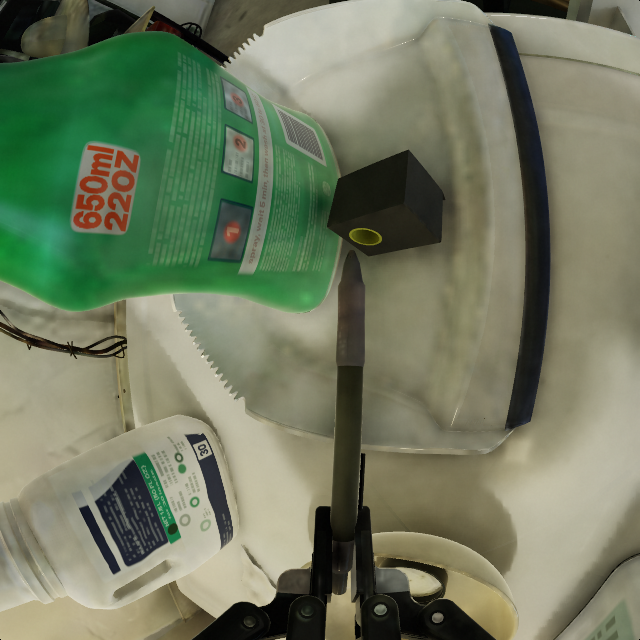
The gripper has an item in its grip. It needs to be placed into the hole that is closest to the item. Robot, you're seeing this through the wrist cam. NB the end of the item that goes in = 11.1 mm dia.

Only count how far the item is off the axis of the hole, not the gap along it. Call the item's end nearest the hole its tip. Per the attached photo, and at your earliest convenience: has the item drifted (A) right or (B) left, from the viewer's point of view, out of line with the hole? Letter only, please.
B
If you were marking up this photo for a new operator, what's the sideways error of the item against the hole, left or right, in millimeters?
Left, 5 mm
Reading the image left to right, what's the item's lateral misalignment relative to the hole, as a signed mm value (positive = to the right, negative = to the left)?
-5 mm
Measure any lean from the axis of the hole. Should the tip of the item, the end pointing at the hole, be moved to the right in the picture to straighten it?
Yes
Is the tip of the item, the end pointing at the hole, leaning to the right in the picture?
No
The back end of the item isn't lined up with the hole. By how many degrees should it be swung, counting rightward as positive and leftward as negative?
-9.4°
